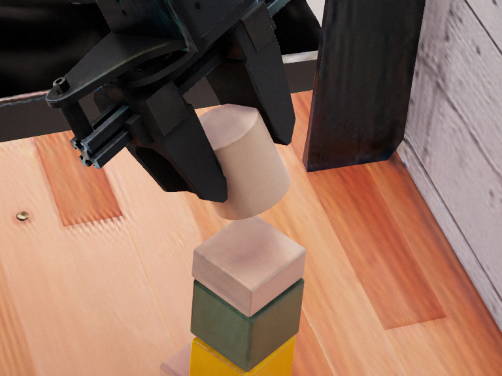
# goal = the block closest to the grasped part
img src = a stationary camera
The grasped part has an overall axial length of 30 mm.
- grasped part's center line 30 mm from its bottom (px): [219, 126]
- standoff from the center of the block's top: 26.6 mm
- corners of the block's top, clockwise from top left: [191, 248], [247, 208], [307, 248], [252, 290]
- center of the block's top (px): [249, 248]
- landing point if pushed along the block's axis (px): [248, 248]
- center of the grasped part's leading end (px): [252, 194]
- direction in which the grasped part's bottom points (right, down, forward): [0.38, 0.78, 0.50]
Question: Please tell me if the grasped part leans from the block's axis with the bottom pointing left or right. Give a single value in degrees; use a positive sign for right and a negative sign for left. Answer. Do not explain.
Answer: 27
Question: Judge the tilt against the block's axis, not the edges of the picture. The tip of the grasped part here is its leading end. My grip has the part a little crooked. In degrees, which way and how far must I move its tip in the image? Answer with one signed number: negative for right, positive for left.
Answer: 27°
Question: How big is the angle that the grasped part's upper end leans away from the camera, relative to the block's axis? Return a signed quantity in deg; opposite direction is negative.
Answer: 9
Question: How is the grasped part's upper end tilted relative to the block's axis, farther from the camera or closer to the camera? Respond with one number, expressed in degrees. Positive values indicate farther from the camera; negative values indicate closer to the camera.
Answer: 9
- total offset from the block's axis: 0.6 mm
